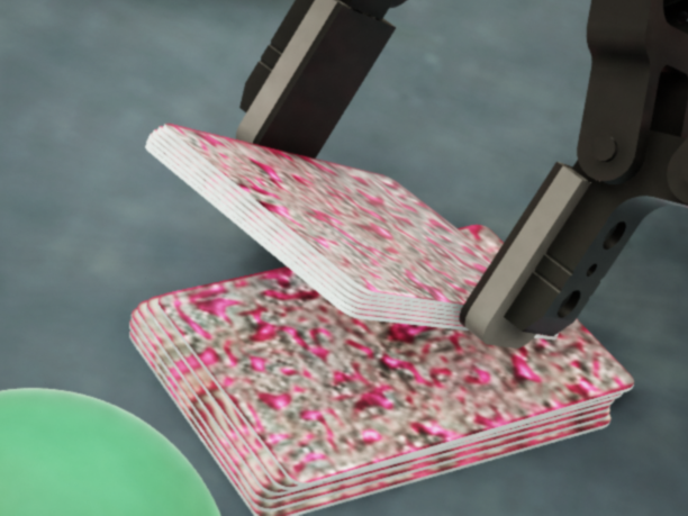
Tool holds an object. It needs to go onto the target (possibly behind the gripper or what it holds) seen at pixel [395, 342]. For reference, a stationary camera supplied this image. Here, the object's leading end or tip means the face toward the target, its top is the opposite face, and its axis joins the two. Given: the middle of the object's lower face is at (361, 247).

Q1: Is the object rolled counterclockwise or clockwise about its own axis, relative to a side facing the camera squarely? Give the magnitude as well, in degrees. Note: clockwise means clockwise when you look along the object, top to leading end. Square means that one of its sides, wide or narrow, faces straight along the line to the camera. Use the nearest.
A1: Clockwise, 29.0°

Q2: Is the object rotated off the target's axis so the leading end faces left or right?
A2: Left

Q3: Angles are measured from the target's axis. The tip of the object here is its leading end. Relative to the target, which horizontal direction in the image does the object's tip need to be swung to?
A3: Right

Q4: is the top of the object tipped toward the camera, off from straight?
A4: no

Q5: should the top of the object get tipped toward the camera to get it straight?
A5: yes

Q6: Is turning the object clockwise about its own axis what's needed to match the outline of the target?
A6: Yes

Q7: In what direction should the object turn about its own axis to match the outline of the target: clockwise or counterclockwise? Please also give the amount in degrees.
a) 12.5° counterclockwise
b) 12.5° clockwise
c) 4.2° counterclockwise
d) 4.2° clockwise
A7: b

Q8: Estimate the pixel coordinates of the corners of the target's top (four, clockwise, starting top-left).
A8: (139, 295), (486, 221), (643, 387), (283, 490)

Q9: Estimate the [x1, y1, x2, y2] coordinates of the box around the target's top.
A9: [139, 221, 643, 490]

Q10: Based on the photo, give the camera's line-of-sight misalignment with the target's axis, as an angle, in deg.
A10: 51.7°

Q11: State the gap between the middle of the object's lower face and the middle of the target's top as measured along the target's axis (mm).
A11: 21.9 mm

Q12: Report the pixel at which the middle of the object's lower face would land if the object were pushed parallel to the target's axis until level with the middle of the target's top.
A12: (339, 328)
